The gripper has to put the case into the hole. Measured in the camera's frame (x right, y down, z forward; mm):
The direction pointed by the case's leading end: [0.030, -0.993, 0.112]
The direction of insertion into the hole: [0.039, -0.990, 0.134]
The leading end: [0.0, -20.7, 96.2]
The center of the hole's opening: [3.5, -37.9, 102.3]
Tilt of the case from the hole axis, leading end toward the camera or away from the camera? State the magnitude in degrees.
toward, 1°
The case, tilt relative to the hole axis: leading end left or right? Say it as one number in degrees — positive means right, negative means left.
-1
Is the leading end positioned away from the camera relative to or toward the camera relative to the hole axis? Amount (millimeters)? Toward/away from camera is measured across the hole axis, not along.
toward, 4 mm
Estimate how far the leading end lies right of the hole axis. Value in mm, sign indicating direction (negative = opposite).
-3
